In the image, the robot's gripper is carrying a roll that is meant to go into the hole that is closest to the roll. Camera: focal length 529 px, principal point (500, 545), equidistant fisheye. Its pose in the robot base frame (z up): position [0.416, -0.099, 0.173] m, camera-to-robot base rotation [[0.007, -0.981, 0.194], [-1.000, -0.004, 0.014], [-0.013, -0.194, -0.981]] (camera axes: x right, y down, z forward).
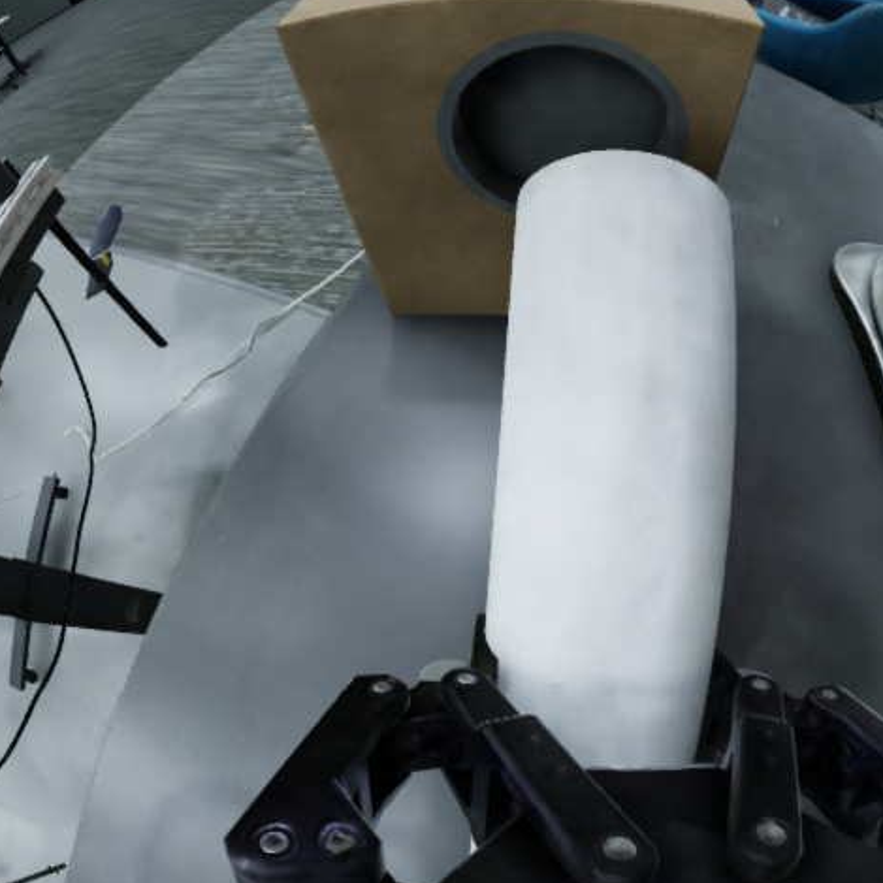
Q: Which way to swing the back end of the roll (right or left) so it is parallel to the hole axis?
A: right
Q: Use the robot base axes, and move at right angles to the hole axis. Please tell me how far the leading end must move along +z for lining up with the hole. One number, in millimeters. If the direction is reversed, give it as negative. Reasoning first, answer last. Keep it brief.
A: Move right ≈ -18.0 mm, along [-0.07, -0.99, 0.15]
Move to the far side ≈ -13.4 mm, along [-0.01, -0.15, -0.99]
z: -18.0 × 0.15 + -13.4 × -0.99 = 10.6 mm
Answer: 10.6
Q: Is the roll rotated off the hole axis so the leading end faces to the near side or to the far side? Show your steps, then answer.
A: If it were straight, the roll would be seen about 42° from end-on
It's seen about 58° from end-on
Its back end leans 58 - 42 = 16° to the far side, so its leading end points to the near side
Answer: near side
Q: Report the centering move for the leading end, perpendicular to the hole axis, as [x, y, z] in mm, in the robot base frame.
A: [1.4, 19.7, 10.6]
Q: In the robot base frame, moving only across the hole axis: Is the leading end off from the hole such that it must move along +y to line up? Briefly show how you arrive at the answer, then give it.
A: Move right ≈ -18.0 mm, along [-0.07, -0.99, 0.15]
Move to the far side ≈ -13.4 mm, along [-0.01, -0.15, -0.99]
y: -18.0 × -0.99 + -13.4 × -0.15 = 19.8 mm
Answer: yes
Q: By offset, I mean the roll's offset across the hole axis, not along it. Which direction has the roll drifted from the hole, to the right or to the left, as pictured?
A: It has drifted to the right.
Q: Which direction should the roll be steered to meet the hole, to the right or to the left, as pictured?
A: It should be steered to the left.
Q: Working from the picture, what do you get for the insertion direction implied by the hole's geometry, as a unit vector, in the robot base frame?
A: [1.00, -0.07, 0.00]
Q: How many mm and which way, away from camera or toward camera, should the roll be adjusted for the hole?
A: 13.4 mm toward the camera.
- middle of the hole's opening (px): (562, 138)
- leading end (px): (623, 211)
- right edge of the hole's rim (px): (674, 140)
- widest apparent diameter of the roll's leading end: 212 px
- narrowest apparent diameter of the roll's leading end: 109 px
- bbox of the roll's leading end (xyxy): [517, 148, 729, 258]
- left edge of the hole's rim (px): (452, 146)
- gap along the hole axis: 22.5 mm
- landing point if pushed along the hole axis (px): (619, 169)
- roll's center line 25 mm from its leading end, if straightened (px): (627, 269)
